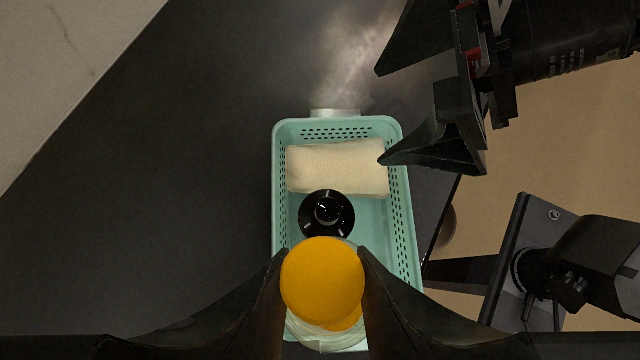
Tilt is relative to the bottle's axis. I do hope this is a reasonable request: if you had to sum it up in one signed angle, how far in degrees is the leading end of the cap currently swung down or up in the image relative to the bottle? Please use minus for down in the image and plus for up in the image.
-11°
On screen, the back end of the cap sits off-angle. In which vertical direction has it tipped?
Up
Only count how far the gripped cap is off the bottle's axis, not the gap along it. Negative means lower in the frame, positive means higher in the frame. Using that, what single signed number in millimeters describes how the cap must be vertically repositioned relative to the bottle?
-10 mm
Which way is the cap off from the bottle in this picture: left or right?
left
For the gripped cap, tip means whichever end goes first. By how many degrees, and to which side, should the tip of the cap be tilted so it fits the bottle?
3° to the left
